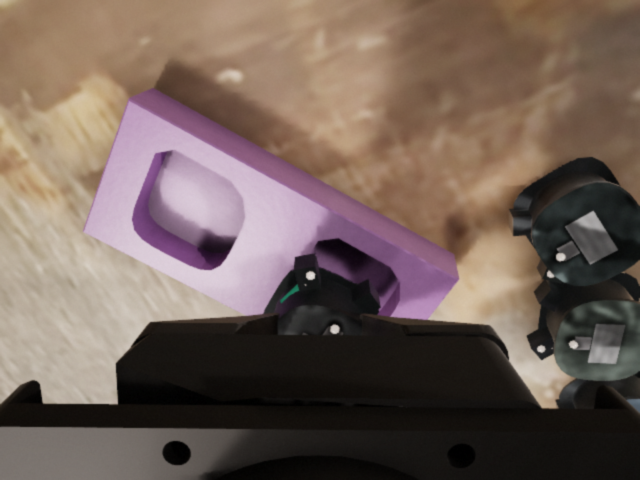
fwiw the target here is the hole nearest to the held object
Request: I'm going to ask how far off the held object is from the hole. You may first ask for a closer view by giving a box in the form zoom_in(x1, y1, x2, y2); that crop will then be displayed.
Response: zoom_in(200, 160, 480, 440)
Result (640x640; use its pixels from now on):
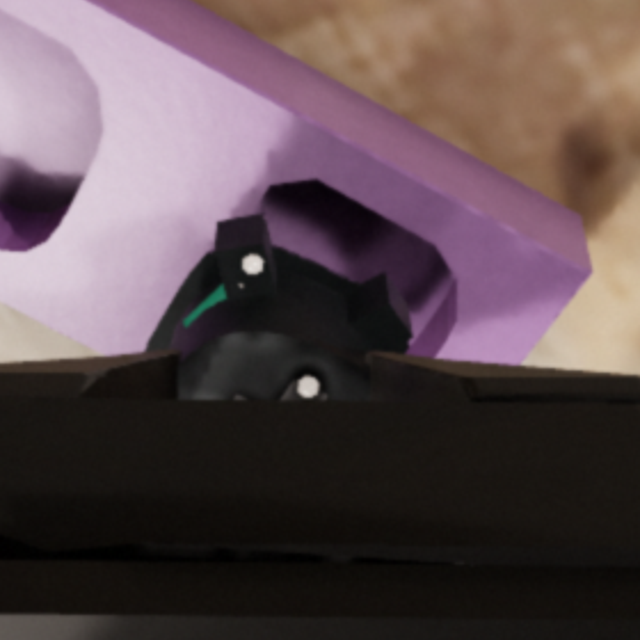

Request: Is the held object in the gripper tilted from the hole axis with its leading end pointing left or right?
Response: left

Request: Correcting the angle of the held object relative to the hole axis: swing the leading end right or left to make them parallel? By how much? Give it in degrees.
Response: 7° right

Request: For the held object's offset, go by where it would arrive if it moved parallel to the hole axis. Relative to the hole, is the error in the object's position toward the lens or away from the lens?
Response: Away from the lens

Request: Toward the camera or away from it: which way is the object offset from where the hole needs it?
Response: Away

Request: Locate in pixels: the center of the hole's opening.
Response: (329, 311)

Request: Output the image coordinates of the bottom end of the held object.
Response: (279, 340)

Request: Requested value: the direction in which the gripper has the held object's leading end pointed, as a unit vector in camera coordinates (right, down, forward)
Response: [0.00, -0.48, 0.88]

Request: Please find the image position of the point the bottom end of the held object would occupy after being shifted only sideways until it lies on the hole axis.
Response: (324, 341)

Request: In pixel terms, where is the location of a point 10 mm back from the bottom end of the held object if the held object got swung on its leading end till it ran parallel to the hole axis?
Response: (270, 378)

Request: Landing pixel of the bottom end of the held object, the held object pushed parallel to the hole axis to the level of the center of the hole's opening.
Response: (286, 311)
